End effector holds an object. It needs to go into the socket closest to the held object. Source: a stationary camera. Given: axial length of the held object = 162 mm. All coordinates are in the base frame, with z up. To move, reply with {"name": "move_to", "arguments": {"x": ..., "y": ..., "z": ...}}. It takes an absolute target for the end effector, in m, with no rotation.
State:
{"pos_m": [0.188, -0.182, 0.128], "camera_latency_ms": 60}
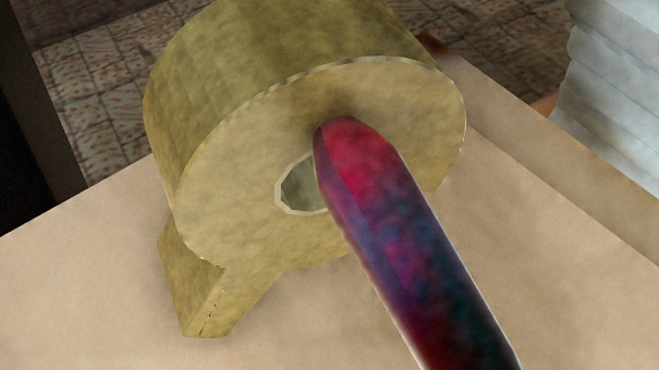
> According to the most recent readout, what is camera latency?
60 ms
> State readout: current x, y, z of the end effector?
[0.188, -0.182, 0.128]
